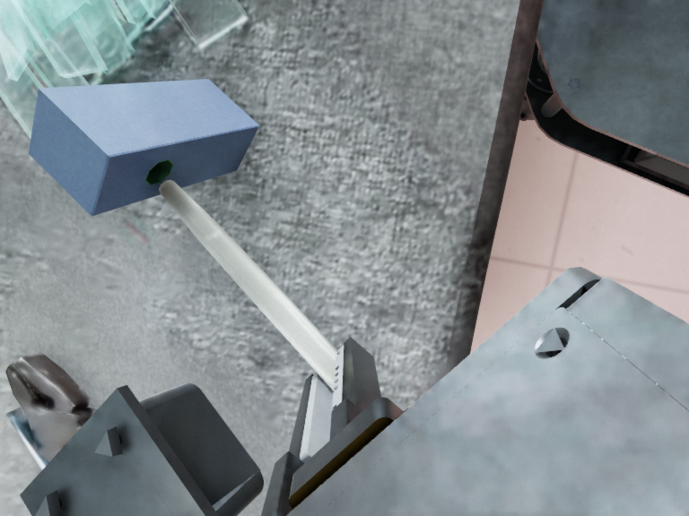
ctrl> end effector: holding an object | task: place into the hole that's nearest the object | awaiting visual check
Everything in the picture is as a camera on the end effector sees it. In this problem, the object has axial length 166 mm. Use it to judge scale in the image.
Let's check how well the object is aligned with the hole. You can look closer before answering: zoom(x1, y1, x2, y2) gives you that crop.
zoom(120, 140, 220, 240)
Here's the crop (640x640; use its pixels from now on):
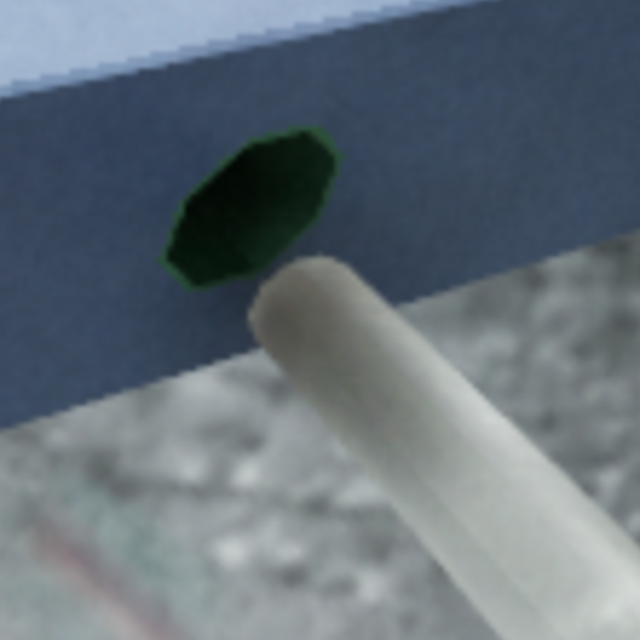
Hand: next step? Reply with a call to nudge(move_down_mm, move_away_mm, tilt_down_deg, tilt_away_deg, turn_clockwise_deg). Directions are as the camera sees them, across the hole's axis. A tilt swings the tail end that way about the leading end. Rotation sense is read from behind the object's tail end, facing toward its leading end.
nudge(-1.9, -8.2, -3, 2, 0)
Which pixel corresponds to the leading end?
[292, 292]
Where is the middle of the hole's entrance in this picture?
[253, 209]
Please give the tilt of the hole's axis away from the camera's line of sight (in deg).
61 degrees
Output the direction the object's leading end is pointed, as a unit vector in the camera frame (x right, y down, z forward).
[-0.69, -0.71, 0.14]
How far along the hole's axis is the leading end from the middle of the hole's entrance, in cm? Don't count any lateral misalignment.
0.1 cm
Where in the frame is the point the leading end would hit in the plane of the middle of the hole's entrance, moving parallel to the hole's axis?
[279, 280]
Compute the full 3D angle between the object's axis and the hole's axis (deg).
4 degrees
